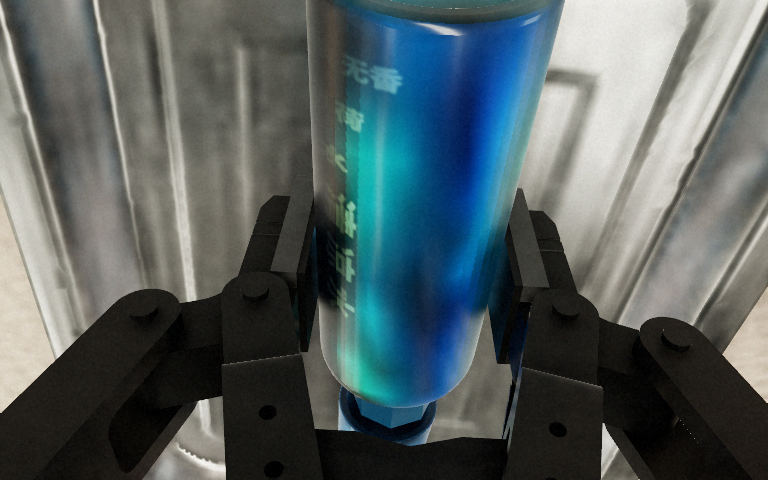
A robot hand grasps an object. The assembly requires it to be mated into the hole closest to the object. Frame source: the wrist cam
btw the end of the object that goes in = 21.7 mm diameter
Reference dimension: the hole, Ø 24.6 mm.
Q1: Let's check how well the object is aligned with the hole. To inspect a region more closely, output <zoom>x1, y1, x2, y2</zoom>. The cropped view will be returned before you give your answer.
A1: <zoom>120, 90, 510, 480</zoom>
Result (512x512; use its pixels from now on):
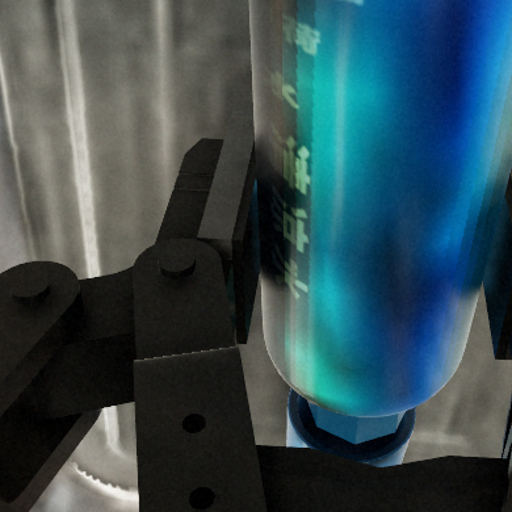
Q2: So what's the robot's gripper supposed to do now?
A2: Swing the object's rear end 2° right and 7° farther from the camera, pivoting on its leading end. Move the object 1.6 mm farther from the camera. Then guide it straight in.
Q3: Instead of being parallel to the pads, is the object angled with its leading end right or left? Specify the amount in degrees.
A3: 0°
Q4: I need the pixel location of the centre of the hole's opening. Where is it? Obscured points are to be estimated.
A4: [352, 406]
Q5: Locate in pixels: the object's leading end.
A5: [357, 395]
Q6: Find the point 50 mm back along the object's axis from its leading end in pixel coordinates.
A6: [373, 244]
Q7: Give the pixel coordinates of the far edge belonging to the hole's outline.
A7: [360, 363]
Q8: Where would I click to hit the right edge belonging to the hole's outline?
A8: [407, 416]
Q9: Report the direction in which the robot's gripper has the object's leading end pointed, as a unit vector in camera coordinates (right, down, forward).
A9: [-0.05, 0.70, 0.72]
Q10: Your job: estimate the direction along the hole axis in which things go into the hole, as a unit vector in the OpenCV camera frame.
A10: [-0.11, 0.77, 0.63]
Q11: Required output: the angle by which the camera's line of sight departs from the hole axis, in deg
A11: 37°
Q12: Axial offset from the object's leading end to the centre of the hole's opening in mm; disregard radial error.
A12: 6.3 mm
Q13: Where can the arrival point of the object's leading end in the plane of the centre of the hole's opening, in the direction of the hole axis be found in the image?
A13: [354, 412]
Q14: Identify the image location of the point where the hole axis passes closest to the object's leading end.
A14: [355, 388]
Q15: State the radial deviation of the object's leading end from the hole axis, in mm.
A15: 1.8 mm
